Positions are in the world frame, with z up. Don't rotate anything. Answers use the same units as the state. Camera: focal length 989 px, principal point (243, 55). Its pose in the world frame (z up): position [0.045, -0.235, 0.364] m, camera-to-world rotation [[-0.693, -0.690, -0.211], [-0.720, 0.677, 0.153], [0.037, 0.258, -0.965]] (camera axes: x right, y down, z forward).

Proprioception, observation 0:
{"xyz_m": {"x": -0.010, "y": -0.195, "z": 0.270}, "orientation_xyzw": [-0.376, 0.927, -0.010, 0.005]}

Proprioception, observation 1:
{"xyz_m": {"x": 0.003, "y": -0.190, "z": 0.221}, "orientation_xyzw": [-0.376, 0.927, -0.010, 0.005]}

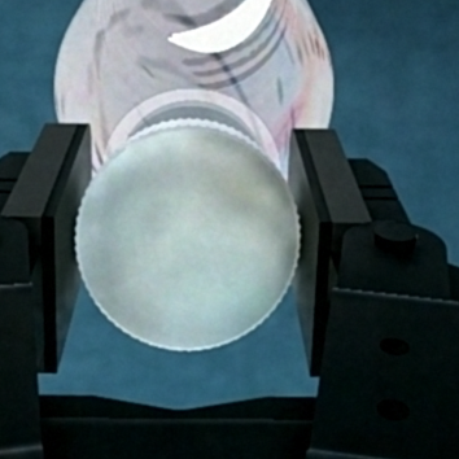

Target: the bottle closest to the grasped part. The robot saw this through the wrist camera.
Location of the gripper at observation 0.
{"x": -0.010, "y": -0.195, "z": 0.270}
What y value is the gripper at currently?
-0.190 m
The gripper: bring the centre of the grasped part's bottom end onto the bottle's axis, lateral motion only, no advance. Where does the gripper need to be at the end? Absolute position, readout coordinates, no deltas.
{"x": 0.003, "y": -0.190, "z": 0.221}
